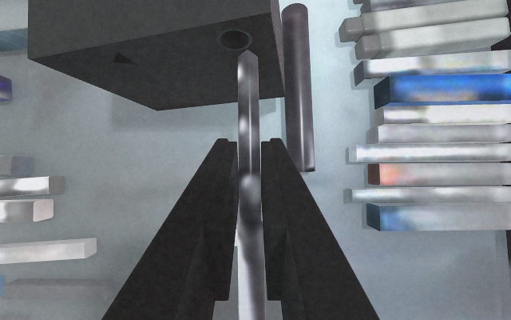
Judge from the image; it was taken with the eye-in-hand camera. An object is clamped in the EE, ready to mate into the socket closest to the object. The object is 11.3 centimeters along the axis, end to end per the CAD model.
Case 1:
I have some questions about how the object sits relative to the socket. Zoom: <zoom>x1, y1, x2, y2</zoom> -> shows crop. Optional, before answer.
<zoom>190, 20, 320, 150</zoom>
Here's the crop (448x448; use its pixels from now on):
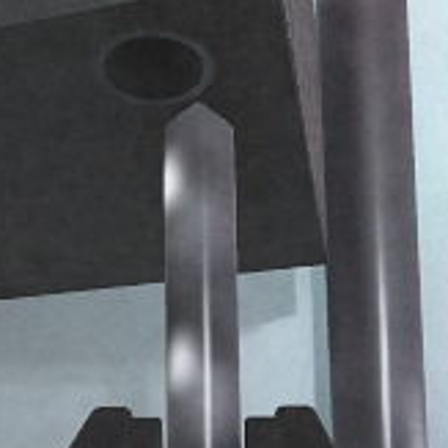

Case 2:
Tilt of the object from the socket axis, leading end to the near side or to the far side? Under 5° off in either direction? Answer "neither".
neither

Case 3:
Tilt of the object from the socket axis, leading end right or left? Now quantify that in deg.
1° right

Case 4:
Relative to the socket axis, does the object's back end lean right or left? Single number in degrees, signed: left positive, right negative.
1
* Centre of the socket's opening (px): x=153, y=70
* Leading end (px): x=198, y=104
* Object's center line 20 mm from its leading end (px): x=201, y=276

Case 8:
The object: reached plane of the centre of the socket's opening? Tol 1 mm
No
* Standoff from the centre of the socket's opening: 3.8 mm
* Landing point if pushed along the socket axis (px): x=197, y=72
